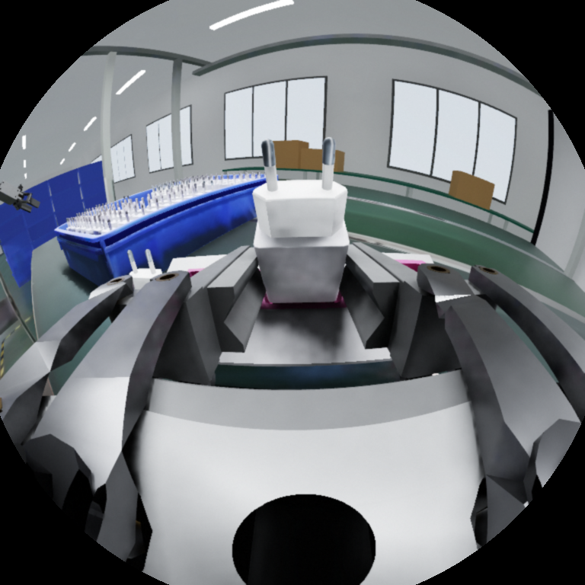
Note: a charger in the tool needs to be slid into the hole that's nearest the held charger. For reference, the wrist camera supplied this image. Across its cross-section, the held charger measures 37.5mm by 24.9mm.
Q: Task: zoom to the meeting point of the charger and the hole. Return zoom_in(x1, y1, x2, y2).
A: zoom_in(120, 80, 410, 370)
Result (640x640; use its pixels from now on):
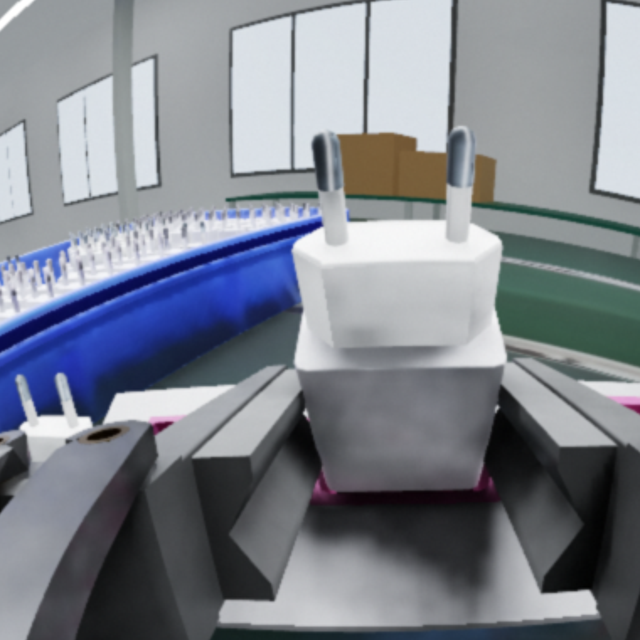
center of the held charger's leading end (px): (402, 449)
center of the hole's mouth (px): (403, 444)
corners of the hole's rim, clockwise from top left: (325, 404), (476, 401), (491, 490), (317, 493)
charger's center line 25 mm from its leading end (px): (400, 383)
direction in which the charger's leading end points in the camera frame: [0.05, 0.54, 0.84]
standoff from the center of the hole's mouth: 1 mm
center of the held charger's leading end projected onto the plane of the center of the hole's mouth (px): (402, 452)
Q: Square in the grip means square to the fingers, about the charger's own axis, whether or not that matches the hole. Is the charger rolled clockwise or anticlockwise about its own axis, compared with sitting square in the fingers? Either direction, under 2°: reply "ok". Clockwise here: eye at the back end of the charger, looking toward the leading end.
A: ok
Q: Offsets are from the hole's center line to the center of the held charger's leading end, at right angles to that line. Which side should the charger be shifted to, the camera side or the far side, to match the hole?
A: The far side, 3 mm.
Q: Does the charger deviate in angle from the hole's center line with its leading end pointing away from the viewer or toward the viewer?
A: away
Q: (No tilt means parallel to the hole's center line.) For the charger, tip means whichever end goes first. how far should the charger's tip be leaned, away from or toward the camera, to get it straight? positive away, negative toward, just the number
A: -3.3°
